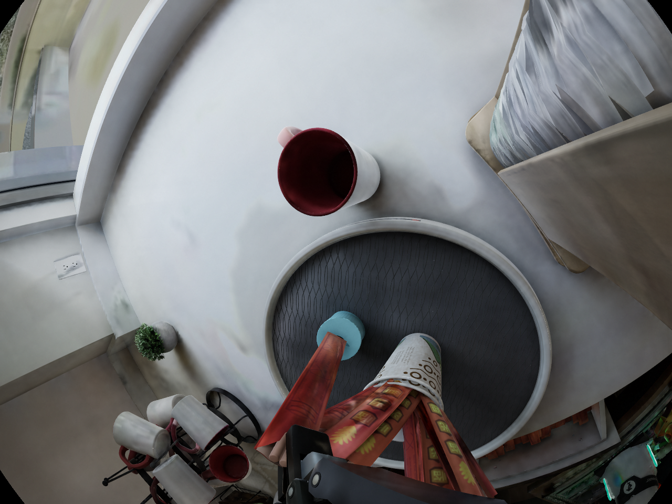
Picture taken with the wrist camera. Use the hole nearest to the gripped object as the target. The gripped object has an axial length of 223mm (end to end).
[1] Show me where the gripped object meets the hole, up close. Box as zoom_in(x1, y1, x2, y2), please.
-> zoom_in(290, 300, 390, 400)
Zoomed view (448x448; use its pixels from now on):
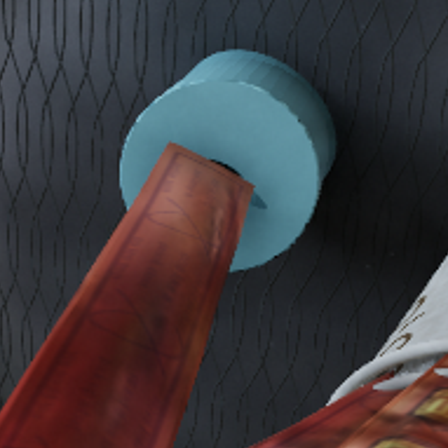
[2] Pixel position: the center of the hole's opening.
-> (218, 177)
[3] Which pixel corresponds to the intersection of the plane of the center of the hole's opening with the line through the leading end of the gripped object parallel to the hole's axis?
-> (213, 161)
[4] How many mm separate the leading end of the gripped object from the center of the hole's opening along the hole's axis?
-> Can't tell exactly when looking along the axis: roughly 0 to 24 mm. A side view would help.
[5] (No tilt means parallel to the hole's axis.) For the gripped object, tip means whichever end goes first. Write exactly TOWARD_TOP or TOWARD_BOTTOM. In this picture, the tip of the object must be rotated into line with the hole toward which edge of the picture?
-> TOWARD_BOTTOM
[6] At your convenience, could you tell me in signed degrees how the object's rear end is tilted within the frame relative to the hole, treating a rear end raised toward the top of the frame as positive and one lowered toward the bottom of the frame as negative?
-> -5°
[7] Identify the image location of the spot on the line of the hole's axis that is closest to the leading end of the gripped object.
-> (217, 179)
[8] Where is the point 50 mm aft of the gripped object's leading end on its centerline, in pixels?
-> (186, 221)
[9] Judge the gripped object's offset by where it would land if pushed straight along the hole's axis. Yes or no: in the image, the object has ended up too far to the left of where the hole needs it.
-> Yes
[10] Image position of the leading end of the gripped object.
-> (212, 162)
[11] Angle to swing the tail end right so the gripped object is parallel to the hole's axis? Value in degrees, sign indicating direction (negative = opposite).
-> -1
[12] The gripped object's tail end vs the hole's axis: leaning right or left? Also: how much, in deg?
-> Right, 1°
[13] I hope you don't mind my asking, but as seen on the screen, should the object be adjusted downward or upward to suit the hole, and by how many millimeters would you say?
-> Downward, 4.5 mm
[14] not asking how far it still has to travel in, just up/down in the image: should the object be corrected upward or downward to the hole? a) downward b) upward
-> a
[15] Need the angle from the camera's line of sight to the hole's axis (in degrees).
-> 14°
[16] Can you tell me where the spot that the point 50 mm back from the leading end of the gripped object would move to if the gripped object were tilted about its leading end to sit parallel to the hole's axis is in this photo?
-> (181, 204)
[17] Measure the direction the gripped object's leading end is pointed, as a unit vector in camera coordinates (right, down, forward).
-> [0.12, 0.03, 0.99]
